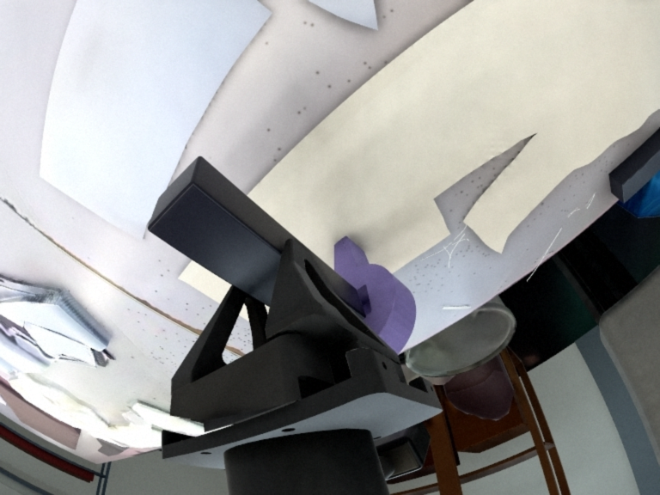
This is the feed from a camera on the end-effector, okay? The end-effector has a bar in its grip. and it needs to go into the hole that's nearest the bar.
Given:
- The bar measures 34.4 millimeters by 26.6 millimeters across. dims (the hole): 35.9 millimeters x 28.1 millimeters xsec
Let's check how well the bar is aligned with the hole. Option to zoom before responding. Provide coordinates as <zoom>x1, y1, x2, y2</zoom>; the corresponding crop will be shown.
<zoom>180, 130, 400, 350</zoom>
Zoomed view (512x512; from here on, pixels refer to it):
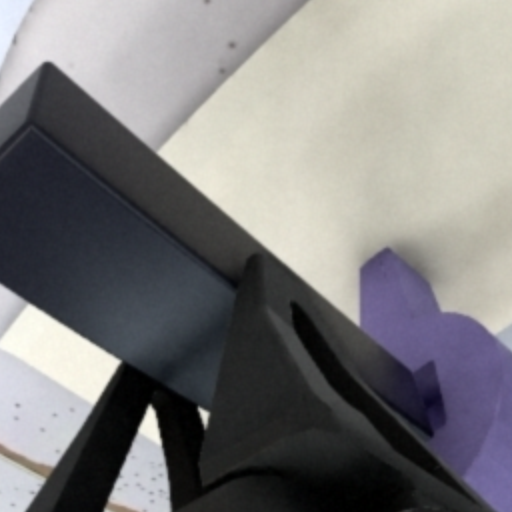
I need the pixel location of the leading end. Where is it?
(378, 429)
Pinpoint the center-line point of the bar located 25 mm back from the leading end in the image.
(332, 398)
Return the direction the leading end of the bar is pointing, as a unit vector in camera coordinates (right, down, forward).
[0.56, 0.51, 0.65]
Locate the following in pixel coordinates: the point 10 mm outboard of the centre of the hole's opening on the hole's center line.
(376, 403)
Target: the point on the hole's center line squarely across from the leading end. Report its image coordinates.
(383, 408)
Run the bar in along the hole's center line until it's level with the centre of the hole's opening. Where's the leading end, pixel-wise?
(392, 438)
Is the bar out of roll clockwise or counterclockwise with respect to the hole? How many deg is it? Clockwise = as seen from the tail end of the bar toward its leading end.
3 deg counterclockwise
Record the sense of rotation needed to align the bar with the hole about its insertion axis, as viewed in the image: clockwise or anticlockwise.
clockwise
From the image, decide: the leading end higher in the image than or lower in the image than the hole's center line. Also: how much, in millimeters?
6.4 mm lower
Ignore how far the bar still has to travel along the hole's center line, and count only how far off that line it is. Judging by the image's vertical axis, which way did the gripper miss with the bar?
Down
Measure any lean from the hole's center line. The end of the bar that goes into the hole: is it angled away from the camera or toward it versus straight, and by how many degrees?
Away from the camera, 13°
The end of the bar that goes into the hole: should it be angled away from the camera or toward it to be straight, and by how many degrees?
Toward the camera, 13°
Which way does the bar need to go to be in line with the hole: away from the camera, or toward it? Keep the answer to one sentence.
It needs to go away from the camera.
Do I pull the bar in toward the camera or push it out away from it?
Push it out away from the camera, 3.9 mm.
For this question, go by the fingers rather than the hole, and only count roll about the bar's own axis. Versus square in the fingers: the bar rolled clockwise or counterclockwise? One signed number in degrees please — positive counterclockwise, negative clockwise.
0
